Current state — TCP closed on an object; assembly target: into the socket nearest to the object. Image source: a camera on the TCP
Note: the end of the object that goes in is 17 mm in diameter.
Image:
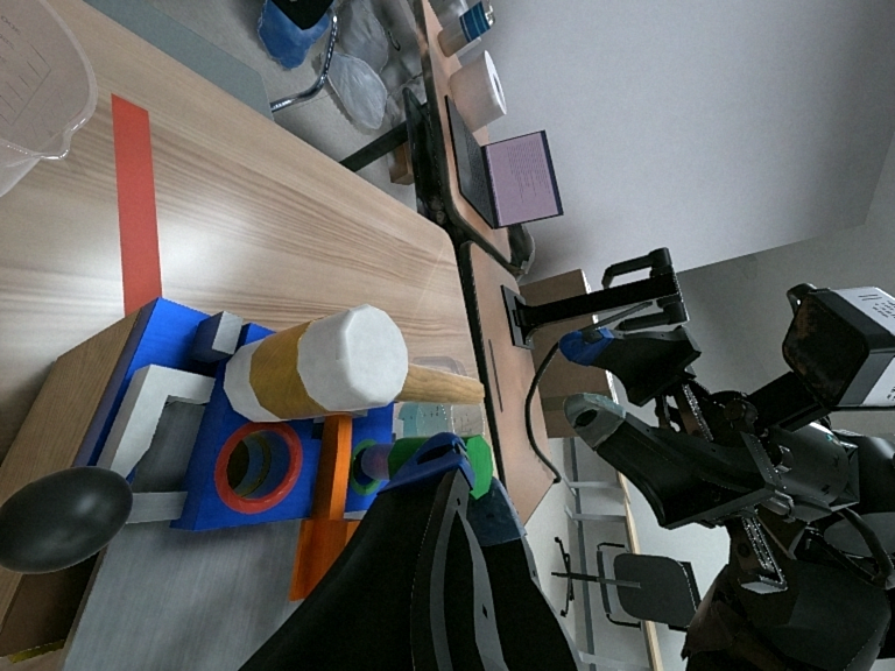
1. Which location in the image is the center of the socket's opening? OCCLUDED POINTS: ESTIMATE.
(367, 466)
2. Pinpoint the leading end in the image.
(372, 460)
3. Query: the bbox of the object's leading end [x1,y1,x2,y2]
[360, 445, 383, 476]
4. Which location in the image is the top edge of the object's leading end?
(373, 444)
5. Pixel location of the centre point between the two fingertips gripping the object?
(461, 443)
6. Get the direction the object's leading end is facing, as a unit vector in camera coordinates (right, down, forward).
[-0.79, 0.20, 0.58]
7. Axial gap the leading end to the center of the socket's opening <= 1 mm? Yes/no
no
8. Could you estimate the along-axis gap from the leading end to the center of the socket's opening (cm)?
0.55
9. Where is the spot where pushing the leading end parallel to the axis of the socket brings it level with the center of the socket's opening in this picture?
(364, 460)
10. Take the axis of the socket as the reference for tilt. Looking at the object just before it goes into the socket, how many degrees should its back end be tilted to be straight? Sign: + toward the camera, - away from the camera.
-8°
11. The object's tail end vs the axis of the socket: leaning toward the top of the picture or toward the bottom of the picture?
down
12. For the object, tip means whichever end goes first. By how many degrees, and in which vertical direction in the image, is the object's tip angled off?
3° up
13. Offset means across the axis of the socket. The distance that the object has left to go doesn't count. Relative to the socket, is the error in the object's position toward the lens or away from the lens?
Toward the lens
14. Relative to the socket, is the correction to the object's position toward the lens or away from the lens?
Away from the lens
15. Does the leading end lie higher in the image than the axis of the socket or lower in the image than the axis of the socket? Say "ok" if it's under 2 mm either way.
higher
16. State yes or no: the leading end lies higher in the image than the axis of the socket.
yes
